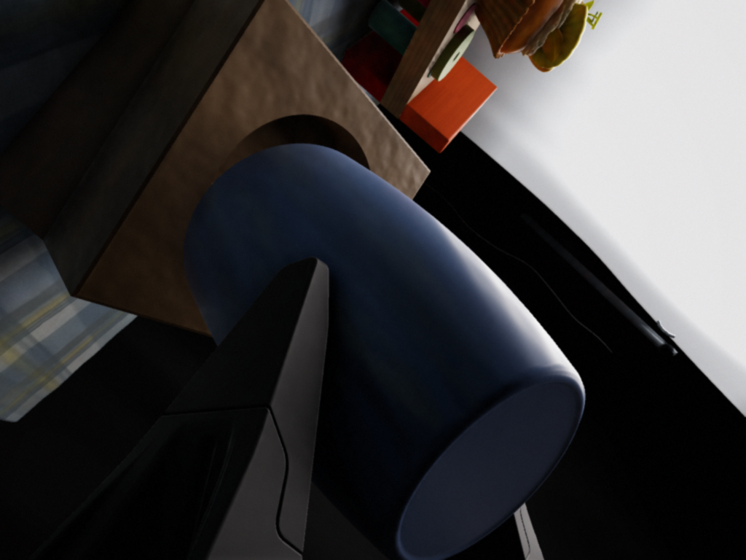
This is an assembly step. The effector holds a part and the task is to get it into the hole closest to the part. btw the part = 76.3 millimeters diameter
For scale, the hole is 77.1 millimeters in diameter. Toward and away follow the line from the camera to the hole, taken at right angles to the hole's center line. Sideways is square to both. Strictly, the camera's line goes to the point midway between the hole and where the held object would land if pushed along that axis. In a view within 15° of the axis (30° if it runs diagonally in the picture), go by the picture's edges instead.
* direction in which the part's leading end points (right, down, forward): [-0.51, -0.47, 0.72]
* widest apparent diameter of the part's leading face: 212 px
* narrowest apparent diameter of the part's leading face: 179 px
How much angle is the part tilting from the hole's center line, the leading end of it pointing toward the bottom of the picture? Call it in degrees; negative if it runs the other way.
-7
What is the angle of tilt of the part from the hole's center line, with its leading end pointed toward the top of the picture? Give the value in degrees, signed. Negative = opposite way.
7
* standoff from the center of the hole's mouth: 15.4 mm
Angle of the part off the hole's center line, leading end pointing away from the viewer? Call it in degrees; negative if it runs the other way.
8
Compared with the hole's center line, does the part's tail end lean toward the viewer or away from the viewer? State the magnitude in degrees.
8 degrees toward
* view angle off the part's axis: 34 degrees
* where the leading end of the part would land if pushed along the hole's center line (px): [272, 233]
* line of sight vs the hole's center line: 39 degrees
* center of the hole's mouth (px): [298, 216]
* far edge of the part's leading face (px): [358, 290]
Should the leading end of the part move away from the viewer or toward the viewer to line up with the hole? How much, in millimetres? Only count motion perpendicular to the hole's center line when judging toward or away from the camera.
5.9 mm away
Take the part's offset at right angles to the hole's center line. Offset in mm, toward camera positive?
5.9 mm
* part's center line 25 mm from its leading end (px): [322, 280]
